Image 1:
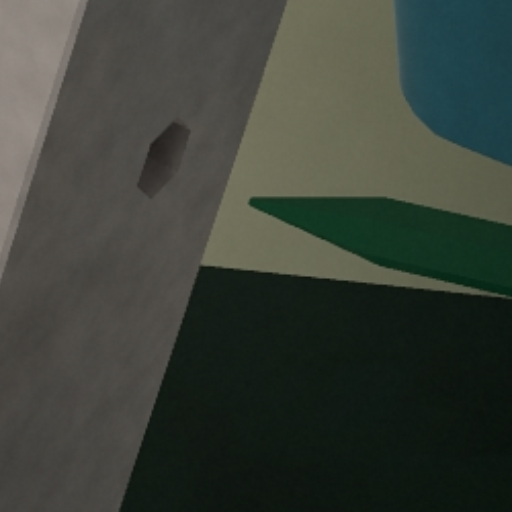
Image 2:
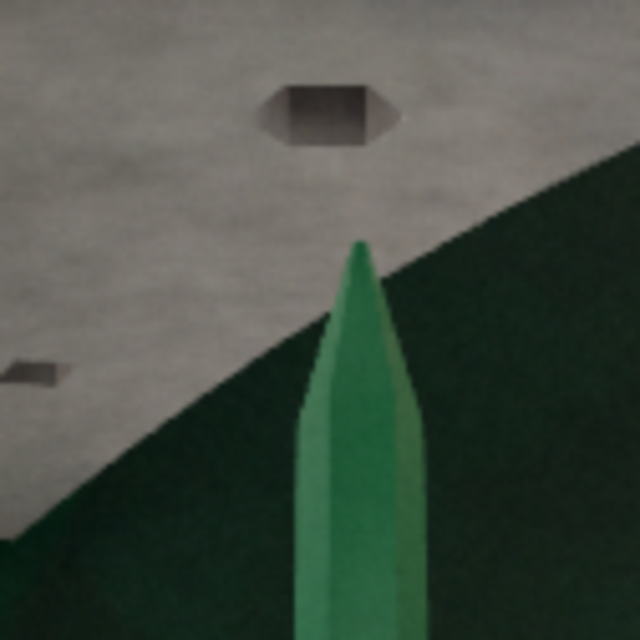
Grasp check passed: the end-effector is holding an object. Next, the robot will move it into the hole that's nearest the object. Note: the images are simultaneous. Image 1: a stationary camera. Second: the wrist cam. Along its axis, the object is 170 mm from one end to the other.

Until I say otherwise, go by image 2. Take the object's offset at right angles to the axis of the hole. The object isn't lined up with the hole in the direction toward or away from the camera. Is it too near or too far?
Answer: Too far
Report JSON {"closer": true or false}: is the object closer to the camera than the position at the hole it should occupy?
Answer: {"closer": false}
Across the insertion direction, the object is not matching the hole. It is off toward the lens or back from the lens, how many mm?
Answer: Back from the lens, 2.6 mm.
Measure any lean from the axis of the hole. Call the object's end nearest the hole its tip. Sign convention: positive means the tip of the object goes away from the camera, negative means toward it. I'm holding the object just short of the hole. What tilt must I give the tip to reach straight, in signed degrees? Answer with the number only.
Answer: -19
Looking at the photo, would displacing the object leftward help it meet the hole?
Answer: Yes
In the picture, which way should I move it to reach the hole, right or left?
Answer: left
